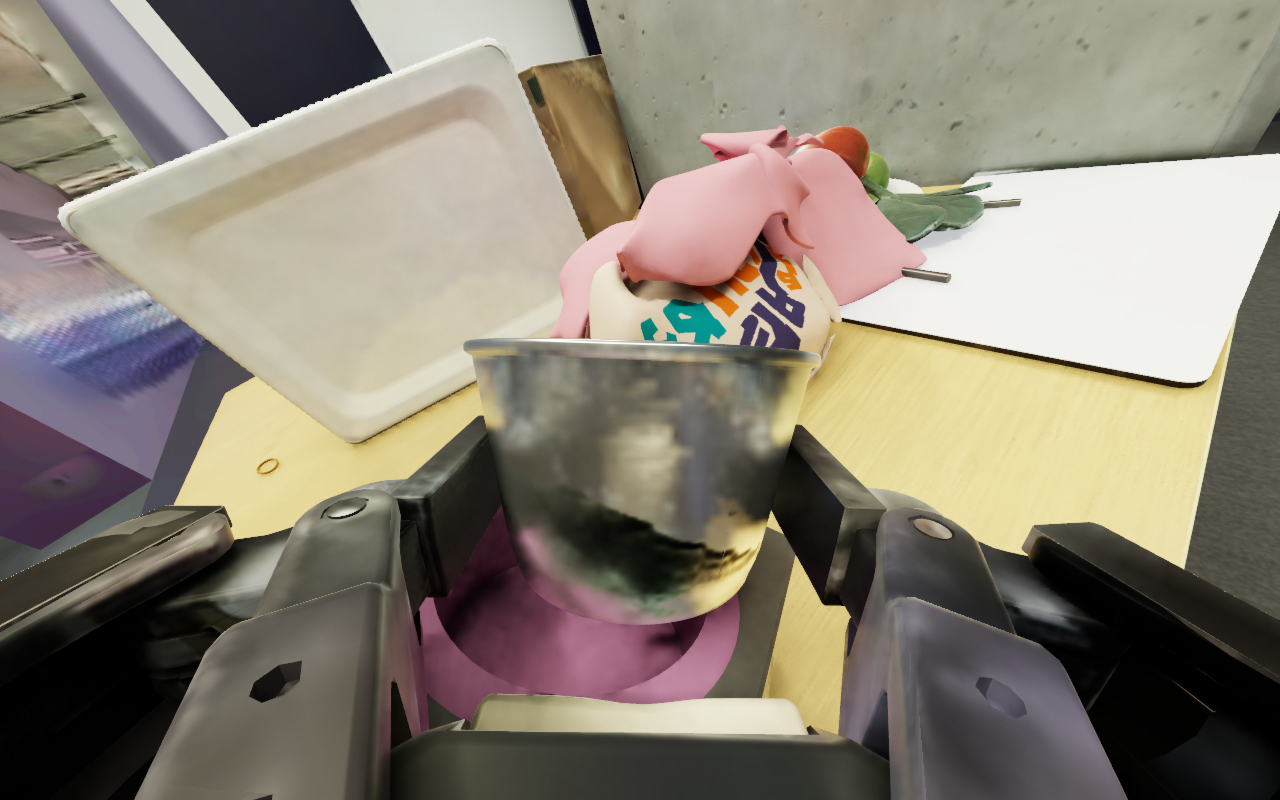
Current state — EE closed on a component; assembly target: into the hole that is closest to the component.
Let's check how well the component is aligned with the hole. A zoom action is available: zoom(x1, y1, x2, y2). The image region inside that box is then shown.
zoom(240, 90, 950, 800)
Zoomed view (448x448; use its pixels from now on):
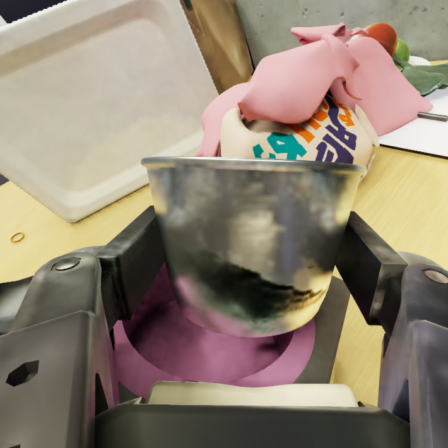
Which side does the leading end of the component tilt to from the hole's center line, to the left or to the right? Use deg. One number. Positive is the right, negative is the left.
+9
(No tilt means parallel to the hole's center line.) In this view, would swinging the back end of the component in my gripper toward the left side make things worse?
Yes
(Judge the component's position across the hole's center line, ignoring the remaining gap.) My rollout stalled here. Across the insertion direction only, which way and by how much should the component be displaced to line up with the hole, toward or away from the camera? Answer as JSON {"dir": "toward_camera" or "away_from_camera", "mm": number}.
{"dir": "away_from_camera", "mm": 3.8}
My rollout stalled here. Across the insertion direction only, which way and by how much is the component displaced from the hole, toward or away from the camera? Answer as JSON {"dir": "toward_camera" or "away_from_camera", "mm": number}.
{"dir": "toward_camera", "mm": 3.8}
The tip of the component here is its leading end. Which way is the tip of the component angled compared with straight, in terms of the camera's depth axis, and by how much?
Toward the camera, 11°
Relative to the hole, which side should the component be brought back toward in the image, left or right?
Left
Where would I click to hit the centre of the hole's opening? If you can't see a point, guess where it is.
(215,295)
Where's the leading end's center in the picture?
(248,292)
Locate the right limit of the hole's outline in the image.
(295,311)
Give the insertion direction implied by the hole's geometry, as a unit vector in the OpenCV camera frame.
[-0.19, 0.94, 0.29]
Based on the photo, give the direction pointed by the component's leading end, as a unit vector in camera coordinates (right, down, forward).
[-0.04, 0.99, 0.09]
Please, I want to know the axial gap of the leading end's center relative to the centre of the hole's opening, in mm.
7.9 mm
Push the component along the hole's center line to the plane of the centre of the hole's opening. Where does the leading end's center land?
(245,307)
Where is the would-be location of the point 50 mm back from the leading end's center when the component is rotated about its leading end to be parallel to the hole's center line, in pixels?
(275,175)
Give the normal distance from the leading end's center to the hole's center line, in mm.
14.2 mm
